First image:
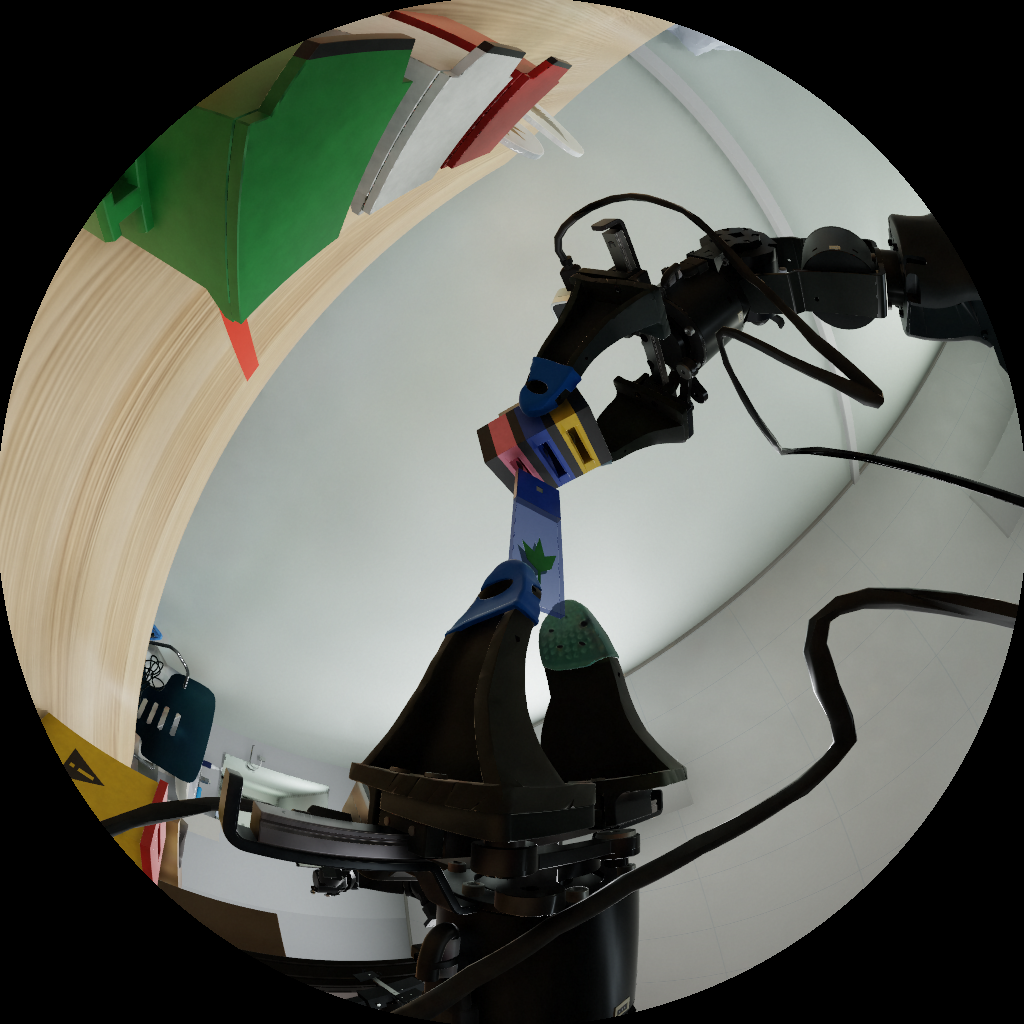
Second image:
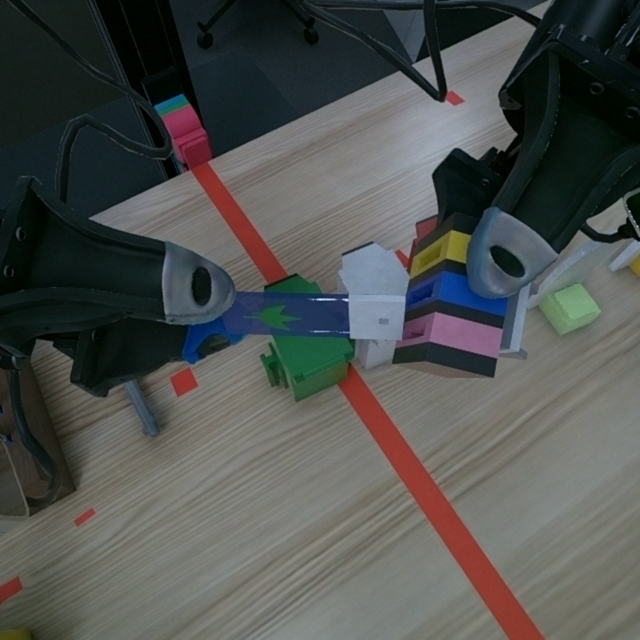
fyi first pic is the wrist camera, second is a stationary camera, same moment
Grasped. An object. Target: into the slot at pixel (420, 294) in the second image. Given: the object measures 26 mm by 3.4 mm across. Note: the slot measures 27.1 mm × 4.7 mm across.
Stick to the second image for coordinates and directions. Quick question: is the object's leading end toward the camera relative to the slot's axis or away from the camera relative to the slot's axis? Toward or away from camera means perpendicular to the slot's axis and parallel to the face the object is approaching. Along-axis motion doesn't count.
Toward
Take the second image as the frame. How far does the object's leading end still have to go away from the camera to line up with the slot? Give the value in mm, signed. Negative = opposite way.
+5.3
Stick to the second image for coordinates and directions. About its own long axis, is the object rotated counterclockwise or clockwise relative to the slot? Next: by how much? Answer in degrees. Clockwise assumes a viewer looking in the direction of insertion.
Counterclockwise, 28.8°
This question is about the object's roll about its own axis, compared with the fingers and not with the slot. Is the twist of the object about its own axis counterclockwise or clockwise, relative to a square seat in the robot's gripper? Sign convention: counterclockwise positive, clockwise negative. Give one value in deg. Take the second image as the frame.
+14.3
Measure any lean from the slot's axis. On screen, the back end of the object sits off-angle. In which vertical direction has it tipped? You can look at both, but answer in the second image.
Down
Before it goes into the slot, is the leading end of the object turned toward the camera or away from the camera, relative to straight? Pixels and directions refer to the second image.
toward
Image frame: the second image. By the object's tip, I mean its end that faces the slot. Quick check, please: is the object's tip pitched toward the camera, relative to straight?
Yes
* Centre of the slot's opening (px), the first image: (553, 460)
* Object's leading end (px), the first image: (537, 481)
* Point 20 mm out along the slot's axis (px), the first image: (565, 488)
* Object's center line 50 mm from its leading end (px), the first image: (537, 555)
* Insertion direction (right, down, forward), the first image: [-0.22, -0.77, 0.60]
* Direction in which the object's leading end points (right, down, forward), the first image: [0.06, -0.68, 0.73]
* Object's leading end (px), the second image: (404, 318)
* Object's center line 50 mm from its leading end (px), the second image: (282, 315)
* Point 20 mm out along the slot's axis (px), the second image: (374, 282)
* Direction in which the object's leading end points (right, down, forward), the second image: [0.99, 0.03, -0.12]
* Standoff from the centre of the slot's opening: 5.5 mm
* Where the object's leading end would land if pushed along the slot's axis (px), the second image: (417, 322)
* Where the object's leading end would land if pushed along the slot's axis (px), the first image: (535, 474)
